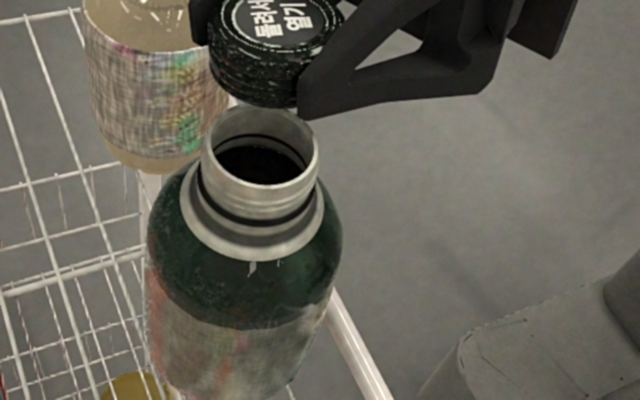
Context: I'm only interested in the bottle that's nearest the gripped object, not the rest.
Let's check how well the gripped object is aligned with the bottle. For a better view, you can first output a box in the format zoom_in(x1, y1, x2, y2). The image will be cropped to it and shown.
zoom_in(160, 0, 420, 260)
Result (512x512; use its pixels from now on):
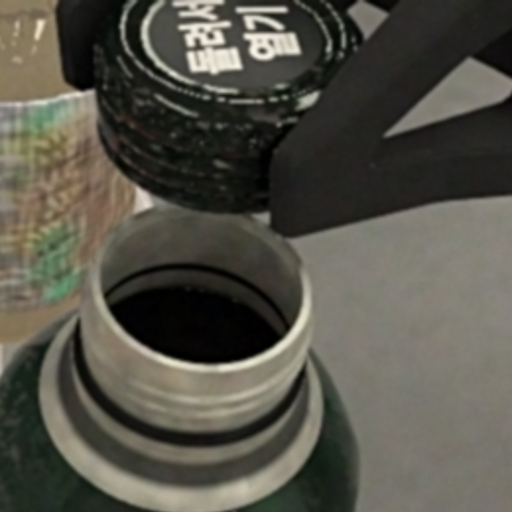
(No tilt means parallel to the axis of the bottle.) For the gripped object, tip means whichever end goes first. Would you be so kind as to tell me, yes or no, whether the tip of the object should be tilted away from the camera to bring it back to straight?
Yes
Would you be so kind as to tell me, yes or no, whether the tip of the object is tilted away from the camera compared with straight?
No
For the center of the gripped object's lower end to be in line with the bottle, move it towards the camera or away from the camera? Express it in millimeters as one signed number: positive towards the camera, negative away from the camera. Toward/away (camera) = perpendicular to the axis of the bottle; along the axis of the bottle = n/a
18.9
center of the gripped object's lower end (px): x=229, y=129
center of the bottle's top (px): x=203, y=282
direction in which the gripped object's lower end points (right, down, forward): [-0.09, 0.66, 0.74]
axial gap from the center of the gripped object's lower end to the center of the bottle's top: 12.2 mm
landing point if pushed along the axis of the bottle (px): x=218, y=188
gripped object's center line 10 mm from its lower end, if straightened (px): x=239, y=76
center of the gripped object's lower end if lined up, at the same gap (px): x=214, y=224
